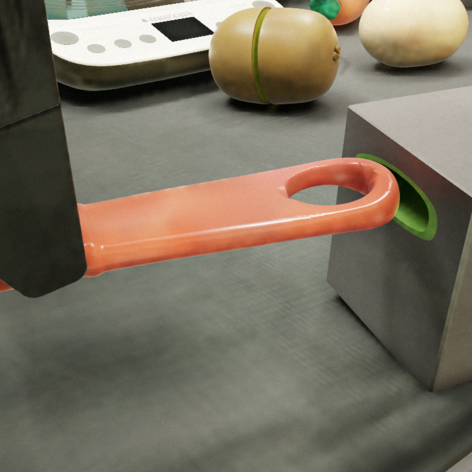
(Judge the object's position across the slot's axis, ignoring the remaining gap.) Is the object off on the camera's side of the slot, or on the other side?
the camera's side
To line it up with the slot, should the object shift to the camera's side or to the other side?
the other side
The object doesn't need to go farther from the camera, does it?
Yes, it does.
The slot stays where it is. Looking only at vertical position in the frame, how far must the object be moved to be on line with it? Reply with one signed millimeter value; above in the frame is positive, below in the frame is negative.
-2.0 mm
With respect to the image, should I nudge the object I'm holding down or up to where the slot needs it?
down
